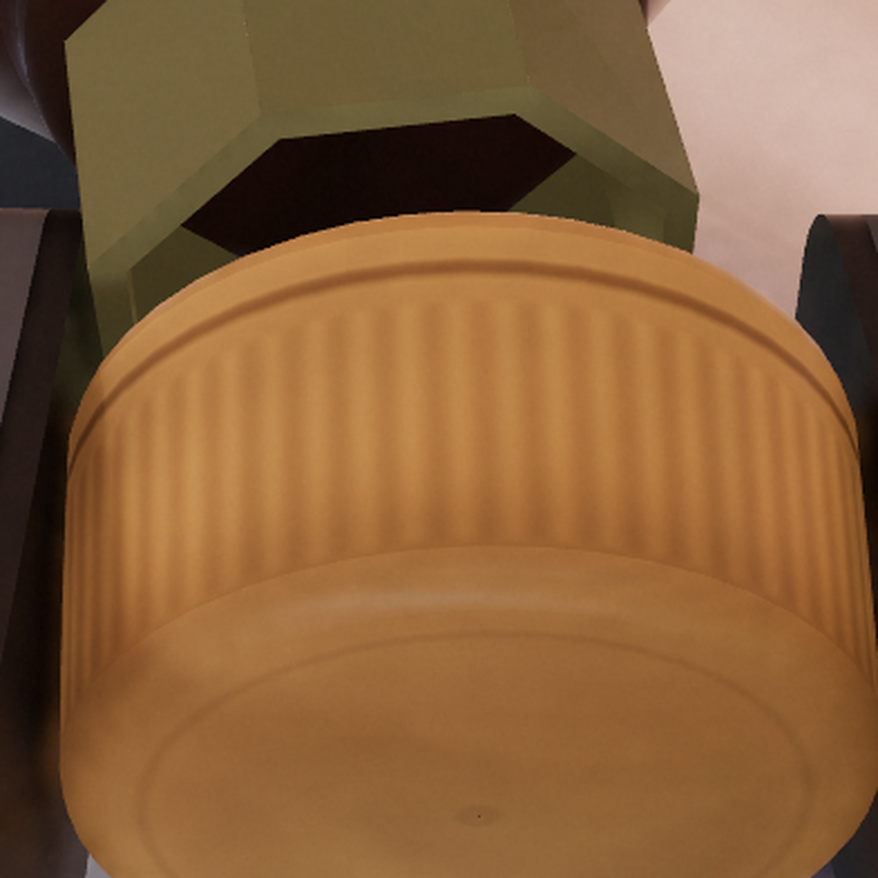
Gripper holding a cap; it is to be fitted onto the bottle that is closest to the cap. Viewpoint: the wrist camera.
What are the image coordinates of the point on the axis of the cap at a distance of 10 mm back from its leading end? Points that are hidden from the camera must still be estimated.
(472, 670)

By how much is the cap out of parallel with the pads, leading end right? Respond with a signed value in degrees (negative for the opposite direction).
0

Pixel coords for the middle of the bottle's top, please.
(403, 316)

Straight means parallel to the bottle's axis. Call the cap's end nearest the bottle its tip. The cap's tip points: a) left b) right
b

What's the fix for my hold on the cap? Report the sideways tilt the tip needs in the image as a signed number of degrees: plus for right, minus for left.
-8°

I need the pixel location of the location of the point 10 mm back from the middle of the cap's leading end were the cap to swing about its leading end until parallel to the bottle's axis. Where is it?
(510, 666)

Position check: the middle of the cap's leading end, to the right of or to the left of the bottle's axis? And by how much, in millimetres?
1 mm right

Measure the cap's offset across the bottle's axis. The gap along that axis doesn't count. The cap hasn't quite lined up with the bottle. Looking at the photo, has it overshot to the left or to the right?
It has overshot to the right.

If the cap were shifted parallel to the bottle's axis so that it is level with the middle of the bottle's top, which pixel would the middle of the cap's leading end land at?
(441, 349)

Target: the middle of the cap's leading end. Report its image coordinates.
(466, 462)

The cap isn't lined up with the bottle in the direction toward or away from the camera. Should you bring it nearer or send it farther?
Nearer

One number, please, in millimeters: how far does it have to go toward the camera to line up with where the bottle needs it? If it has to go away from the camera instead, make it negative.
+3 mm

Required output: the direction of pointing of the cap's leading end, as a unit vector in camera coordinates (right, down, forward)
[-0.06, -0.79, 0.61]

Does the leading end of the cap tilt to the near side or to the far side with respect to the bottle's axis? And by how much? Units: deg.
1° to the far side
